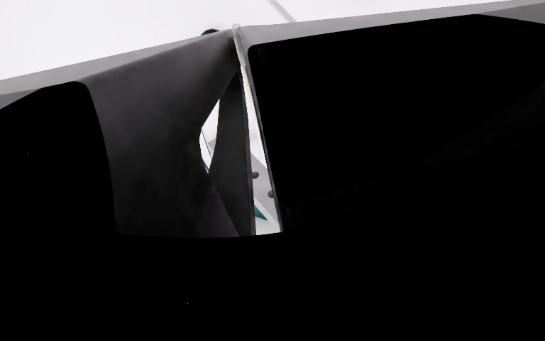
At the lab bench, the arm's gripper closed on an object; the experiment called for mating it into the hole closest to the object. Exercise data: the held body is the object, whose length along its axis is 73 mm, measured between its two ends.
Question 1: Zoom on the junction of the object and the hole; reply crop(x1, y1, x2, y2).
crop(200, 100, 340, 240)
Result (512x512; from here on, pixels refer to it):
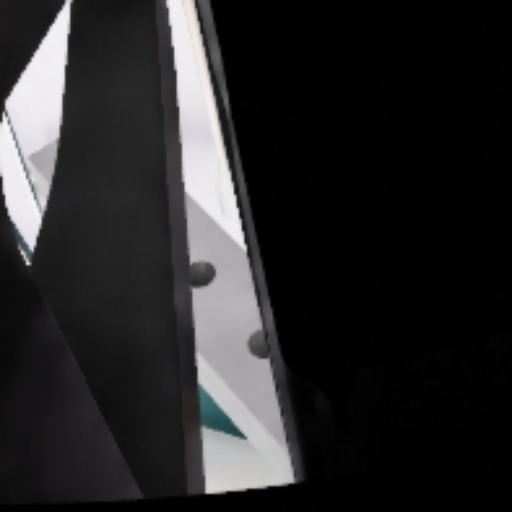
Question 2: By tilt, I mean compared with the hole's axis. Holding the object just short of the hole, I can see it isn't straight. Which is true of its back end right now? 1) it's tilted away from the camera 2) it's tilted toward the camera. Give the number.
2
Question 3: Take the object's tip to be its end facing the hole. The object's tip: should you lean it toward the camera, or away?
toward
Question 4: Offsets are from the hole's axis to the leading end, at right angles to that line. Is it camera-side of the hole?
Yes.
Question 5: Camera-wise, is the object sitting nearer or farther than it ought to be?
nearer
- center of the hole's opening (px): [264, 343]
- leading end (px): [238, 216]
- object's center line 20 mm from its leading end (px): [220, 133]
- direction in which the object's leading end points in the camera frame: [0.09, 0.48, 0.87]
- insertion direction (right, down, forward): [0.10, 0.58, 0.81]
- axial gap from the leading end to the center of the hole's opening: 40.2 mm
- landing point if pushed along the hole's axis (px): [267, 356]
